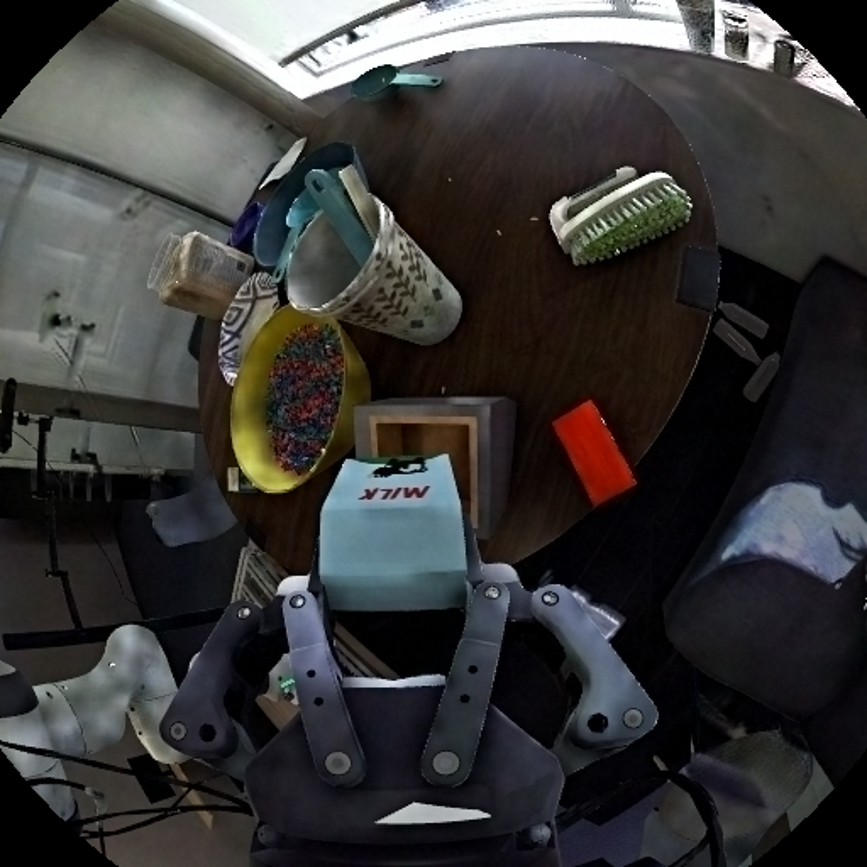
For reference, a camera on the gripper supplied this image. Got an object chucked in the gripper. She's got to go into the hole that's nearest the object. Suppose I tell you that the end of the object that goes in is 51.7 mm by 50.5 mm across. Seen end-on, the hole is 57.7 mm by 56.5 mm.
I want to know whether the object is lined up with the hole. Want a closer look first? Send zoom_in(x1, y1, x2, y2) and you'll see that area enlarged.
zoom_in(190, 370, 480, 660)
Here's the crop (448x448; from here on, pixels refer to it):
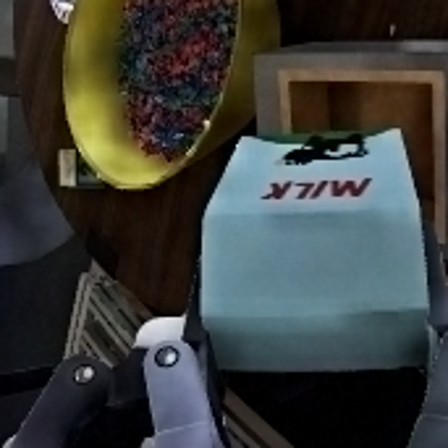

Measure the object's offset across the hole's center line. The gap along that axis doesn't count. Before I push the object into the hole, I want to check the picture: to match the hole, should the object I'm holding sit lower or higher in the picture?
higher

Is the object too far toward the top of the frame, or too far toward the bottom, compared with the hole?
Too far toward the bottom

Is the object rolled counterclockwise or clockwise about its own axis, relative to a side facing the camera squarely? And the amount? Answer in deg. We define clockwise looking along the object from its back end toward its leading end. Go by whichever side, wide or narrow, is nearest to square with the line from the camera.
counterclockwise, 7°

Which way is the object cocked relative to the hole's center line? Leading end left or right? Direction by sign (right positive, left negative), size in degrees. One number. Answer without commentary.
-23

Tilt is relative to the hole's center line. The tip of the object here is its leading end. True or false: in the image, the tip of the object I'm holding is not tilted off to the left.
False

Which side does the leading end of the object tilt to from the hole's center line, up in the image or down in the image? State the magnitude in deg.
up, 7°
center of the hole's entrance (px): [360, 155]
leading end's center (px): [325, 202]
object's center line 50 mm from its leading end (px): [320, 290]
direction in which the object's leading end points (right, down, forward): [-0.05, -0.28, 0.96]
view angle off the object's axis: 27°
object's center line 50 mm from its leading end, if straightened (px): [244, 263]
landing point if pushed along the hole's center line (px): [359, 177]
